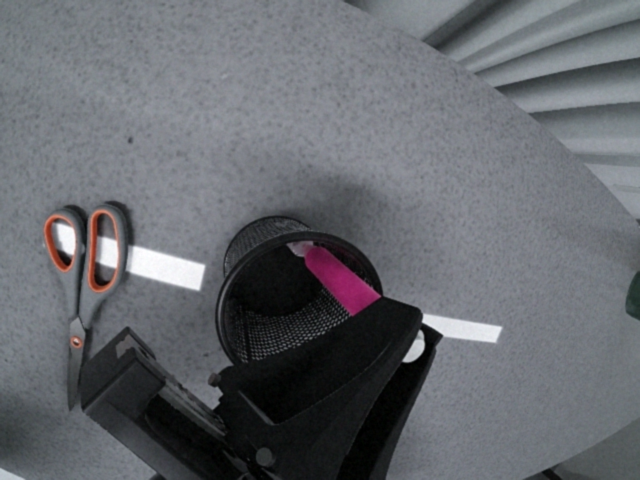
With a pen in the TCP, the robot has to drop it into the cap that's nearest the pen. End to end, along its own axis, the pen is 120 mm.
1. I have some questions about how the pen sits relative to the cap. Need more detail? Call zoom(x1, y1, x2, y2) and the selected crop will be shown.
zoom(240, 200, 340, 300)
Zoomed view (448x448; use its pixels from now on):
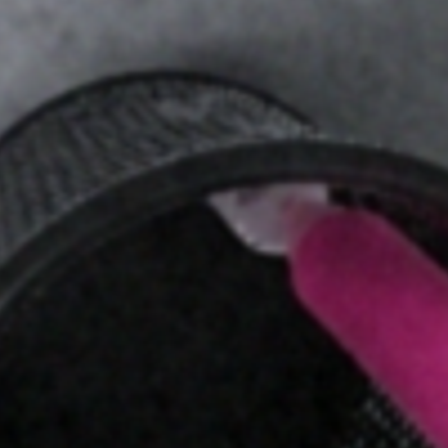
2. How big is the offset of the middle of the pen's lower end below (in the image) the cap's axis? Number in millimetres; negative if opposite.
0
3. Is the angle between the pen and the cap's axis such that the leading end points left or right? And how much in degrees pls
7 degrees left
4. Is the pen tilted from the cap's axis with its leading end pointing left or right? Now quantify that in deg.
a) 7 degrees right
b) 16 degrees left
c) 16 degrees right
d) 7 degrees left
d
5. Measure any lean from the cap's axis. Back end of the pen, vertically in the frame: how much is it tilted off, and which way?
8°, down
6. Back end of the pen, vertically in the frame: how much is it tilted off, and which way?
8°, down
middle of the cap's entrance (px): (281, 202)
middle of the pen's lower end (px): (287, 206)
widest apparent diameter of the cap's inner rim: 95 px
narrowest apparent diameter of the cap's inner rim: 89 px
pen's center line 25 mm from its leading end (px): (351, 268)
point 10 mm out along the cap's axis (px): (296, 216)
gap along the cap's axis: 4 mm
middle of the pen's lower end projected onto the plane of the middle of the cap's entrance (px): (281, 200)
